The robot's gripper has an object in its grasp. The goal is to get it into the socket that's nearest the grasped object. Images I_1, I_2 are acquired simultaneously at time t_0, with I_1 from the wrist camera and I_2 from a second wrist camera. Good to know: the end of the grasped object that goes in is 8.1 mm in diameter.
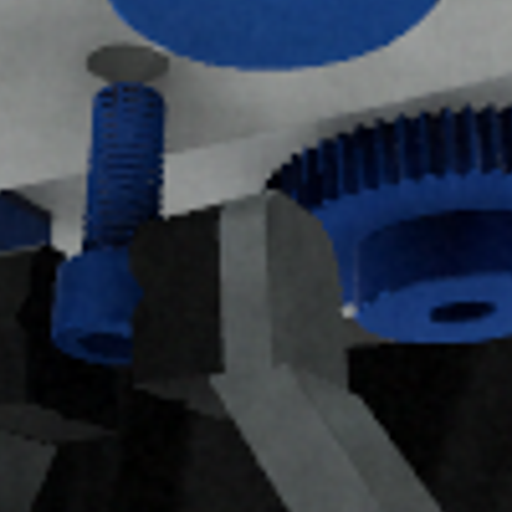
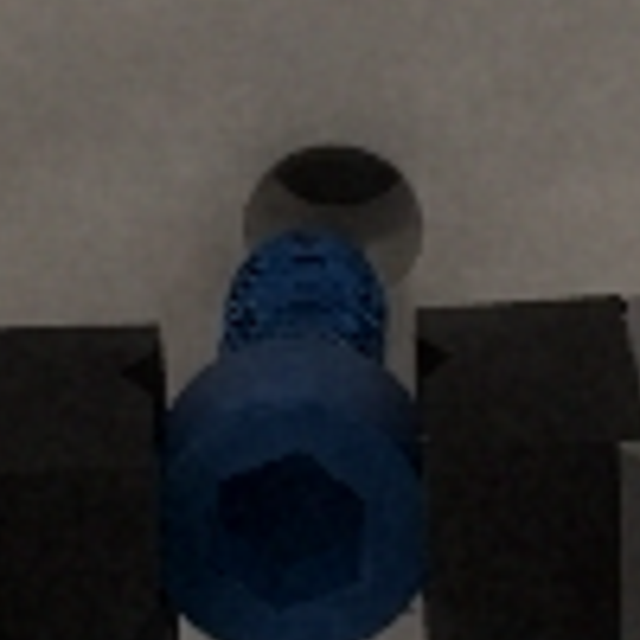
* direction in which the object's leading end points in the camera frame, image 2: [-0.01, -0.29, 0.96]
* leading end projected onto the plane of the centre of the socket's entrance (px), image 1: (130, 80)
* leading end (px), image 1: (130, 101)
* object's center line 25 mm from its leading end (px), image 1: (117, 315)
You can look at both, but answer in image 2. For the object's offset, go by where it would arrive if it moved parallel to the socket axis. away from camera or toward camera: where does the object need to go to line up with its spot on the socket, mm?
toward camera, 3.2 mm
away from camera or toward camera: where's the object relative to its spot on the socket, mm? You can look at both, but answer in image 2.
away from camera, 3.2 mm
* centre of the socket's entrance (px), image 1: (127, 65)
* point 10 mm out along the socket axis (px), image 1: (125, 149)
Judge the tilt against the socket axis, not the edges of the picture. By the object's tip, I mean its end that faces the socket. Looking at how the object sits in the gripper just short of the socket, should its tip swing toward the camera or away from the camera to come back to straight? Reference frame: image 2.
Its tip should swing 3° toward the camera.
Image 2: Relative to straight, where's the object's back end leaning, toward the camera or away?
It's leaning toward the camera.
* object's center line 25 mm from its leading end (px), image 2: (293, 504)
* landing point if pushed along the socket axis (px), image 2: (308, 285)
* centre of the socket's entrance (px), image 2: (333, 229)
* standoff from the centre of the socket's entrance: 2.6 mm
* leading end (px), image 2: (307, 305)
